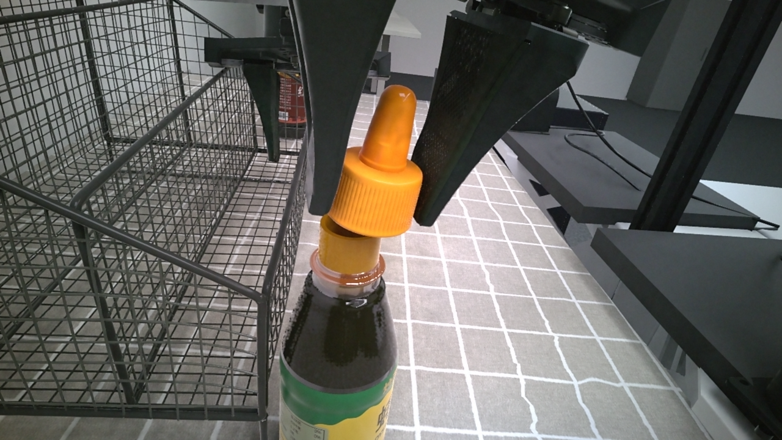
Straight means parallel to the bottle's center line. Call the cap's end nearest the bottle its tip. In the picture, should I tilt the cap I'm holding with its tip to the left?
No
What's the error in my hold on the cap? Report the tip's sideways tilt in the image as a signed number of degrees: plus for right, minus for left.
-7°
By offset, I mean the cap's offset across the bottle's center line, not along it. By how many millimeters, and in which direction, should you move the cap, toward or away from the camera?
13 mm away from the camera
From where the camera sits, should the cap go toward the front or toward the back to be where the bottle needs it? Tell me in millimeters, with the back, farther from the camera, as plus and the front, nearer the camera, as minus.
+13 mm
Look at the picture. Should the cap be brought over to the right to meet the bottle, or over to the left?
left
